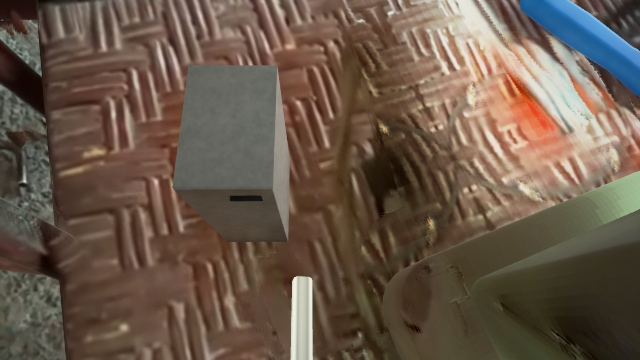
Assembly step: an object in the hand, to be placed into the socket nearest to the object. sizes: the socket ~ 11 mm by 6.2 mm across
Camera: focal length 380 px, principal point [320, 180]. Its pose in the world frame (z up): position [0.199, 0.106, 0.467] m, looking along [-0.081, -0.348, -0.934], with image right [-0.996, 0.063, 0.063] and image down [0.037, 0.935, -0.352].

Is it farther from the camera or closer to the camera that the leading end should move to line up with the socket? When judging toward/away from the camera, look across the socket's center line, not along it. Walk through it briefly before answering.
Leading end at [302, 277], socket at [245, 198]
Gap along the axis ≈ 25.3 mm
Pushed straight in, it lands at [302, 196]
Its miss has a component of 3.4 px closer to the camera
Scale that way ≈ 0.96 px/mm
Offset = 3.4 / 0.96 = 3.5 mm
Answer: Farther
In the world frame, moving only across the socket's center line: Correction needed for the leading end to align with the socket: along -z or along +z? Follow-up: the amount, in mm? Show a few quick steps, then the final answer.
Move right ≈ -18.3 mm, along [-1.00, 0.05, -0.06]
Move farther from the camera ≈ 3.6 mm, along [0.06, 0.00, -1.00]
z: -18.3 × -0.06 + 3.6 × -1.0 = -2.5 mm
Answer: -z, 2.5 mm
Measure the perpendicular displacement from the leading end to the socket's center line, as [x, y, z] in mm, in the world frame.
[18.5, -1.0, -2.5]
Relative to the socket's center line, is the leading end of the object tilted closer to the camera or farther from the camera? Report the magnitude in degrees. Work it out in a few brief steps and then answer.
If it were straight, the object would be seen about 84° from end-on
It's seen about 75° from end-on
Its tail end leans 84 - 75 = 9° closer to the camera, so its leading end points farther from the camera
Answer: Farther, 9°
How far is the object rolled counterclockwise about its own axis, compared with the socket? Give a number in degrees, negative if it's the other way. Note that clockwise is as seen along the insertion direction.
-11
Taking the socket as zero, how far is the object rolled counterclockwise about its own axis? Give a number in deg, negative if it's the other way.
-11
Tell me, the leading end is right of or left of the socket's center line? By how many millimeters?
Right, 18.3 mm
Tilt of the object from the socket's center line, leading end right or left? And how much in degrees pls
Right, 1°
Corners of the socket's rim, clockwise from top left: [226, 195], [261, 195], [263, 201], [230, 201]
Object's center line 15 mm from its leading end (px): [301, 331]
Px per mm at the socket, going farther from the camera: 1.0
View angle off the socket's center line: 72°
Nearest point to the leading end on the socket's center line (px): [240, 278]
